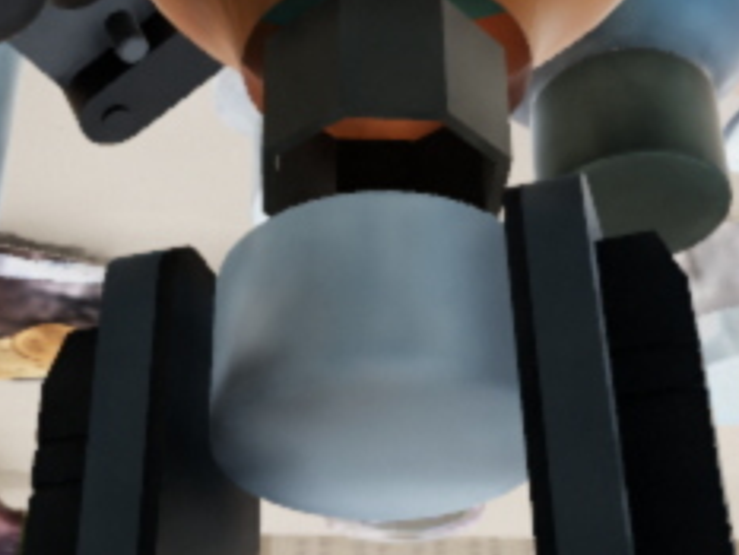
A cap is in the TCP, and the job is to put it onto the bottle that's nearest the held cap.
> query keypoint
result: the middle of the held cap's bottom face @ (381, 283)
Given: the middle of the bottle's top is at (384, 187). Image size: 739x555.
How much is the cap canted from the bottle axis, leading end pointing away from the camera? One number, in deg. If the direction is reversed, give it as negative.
0
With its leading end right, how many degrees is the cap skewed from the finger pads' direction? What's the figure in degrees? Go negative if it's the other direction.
0
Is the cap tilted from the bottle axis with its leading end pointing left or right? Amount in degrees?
0°
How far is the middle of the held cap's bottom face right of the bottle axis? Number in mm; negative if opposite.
-0.5
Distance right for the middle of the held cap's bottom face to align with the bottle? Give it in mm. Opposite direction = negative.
0.5
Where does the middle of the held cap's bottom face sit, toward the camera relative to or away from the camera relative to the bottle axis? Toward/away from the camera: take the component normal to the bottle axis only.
away
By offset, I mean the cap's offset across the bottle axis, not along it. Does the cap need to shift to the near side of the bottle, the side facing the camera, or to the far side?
near
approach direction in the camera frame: [-0.04, -0.86, 0.51]
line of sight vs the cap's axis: 57°
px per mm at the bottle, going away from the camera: 6.5
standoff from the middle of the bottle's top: 9.0 mm
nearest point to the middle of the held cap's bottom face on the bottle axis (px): (386, 269)
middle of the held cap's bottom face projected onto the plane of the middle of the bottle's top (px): (379, 202)
